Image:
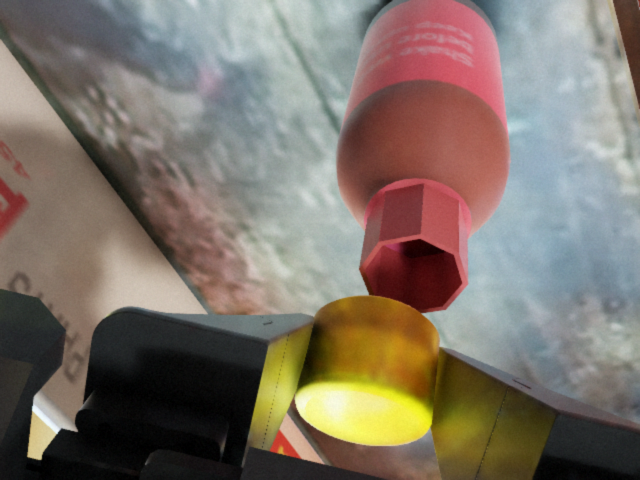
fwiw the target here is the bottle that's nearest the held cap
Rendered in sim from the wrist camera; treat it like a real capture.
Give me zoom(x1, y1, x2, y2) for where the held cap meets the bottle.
zoom(280, 160, 560, 440)
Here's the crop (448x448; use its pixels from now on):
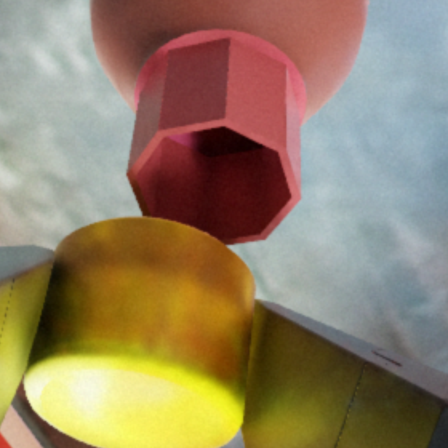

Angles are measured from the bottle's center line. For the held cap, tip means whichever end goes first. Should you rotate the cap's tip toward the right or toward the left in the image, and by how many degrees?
Toward the left, 3°

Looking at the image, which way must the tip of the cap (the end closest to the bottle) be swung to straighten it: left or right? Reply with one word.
left

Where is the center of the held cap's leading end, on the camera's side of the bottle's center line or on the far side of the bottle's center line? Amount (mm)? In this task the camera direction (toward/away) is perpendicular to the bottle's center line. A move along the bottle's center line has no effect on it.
far side, 12.5 mm

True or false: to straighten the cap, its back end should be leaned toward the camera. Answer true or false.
true

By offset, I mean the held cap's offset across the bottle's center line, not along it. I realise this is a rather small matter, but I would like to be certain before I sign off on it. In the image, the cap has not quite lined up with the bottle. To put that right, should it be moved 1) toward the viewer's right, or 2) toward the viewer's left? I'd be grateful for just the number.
1
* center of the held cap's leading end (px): (154,269)
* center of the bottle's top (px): (213,186)
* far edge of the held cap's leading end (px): (151,319)
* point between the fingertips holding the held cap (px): (154,296)
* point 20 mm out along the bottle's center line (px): (207,273)
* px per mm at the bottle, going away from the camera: 4.6
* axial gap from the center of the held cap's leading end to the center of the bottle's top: 8.0 mm
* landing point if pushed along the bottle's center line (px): (158,236)
